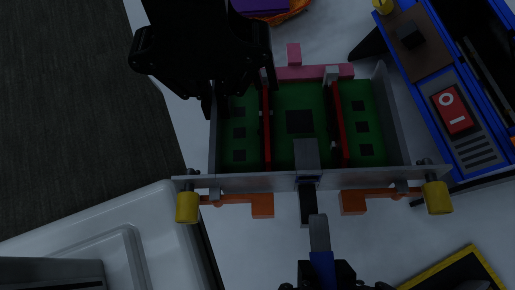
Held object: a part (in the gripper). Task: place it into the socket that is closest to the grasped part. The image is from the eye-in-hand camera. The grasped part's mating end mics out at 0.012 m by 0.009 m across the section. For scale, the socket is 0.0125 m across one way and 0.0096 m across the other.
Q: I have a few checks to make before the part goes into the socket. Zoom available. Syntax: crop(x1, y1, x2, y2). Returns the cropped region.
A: crop(260, 140, 410, 290)
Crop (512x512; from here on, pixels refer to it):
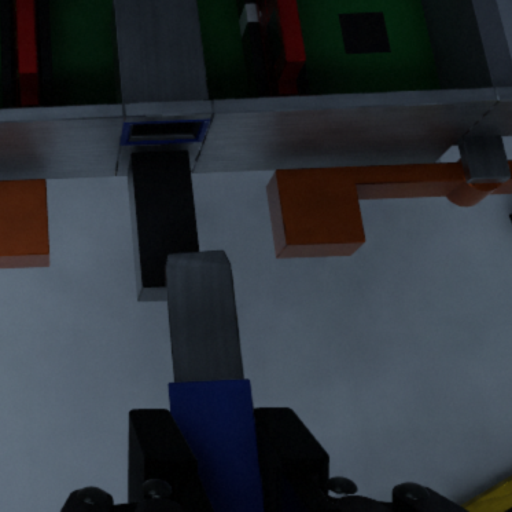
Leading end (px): (197,255)
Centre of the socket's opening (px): (164,132)
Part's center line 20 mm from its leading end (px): (208,367)
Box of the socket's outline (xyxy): [130, 122, 200, 142]
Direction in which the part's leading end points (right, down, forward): [-0.01, -0.90, 0.45]
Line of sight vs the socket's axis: 71 degrees
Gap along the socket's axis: 25.3 mm
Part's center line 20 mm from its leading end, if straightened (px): (208,367)
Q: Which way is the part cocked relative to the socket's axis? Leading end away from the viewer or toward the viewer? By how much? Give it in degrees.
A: 1 degree away
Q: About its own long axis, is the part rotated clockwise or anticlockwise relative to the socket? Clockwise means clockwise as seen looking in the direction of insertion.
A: Anticlockwise
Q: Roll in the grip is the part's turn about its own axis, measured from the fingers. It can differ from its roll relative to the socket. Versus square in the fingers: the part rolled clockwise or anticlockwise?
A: Anticlockwise
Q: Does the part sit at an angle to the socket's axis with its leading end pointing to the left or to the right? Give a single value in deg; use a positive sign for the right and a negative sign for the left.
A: 0
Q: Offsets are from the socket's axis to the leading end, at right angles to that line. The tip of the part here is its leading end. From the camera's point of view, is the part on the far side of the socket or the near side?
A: The near side
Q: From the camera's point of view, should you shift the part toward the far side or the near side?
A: The far side
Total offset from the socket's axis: 4.4 mm
